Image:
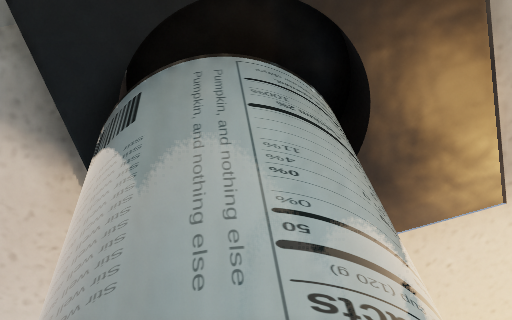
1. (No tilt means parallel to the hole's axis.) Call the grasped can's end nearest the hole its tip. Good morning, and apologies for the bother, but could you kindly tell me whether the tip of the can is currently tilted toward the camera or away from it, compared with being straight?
Away

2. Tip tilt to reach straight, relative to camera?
2° toward the camera.

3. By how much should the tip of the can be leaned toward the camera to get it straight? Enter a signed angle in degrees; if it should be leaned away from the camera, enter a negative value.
2°

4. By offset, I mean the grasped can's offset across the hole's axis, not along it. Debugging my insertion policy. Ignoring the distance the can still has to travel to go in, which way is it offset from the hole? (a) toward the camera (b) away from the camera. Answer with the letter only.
b

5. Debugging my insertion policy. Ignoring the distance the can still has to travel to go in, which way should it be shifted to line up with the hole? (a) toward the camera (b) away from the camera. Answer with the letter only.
a

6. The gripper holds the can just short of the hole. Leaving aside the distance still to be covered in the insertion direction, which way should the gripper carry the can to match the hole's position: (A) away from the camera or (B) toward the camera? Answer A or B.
B

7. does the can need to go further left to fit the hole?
no
